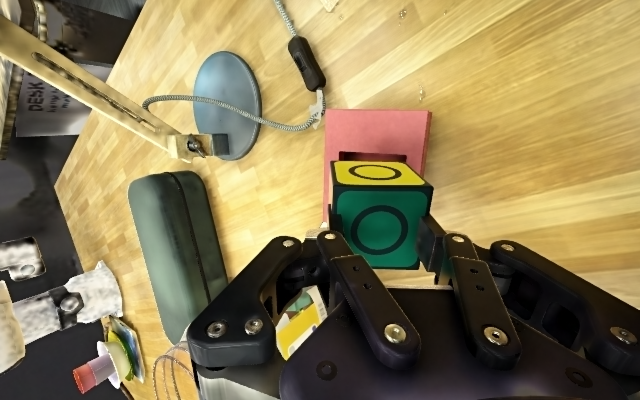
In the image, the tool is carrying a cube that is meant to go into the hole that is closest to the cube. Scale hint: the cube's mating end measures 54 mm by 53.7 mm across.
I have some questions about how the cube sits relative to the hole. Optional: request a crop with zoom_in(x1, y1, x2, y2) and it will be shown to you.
zoom_in(320, 140, 470, 290)
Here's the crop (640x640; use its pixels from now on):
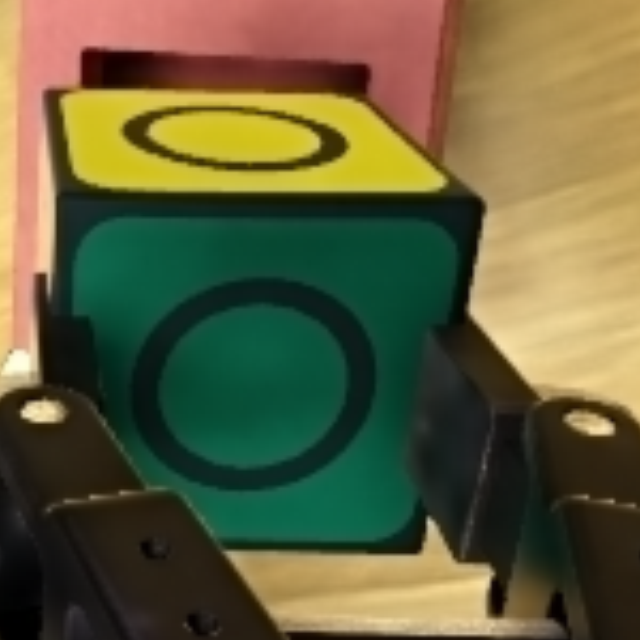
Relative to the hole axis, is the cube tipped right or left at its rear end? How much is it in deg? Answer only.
17° right
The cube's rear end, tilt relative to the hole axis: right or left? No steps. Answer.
right
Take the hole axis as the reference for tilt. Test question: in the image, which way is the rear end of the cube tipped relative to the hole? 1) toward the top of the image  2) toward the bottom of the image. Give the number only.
2
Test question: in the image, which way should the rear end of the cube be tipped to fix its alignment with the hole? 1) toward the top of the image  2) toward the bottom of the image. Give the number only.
1
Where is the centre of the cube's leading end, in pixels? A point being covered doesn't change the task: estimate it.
(191, 238)
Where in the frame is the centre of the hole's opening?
(210, 195)
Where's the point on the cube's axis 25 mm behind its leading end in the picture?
(215, 296)
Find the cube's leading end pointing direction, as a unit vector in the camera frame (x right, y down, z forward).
[0.01, -0.37, 0.93]
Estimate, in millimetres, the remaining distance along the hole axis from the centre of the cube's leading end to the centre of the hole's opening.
Can't tell exactly when looking along the axis: about 17 to 41 mm. A look from the side would settle it.
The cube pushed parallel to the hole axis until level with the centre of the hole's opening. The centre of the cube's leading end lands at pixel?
(214, 201)
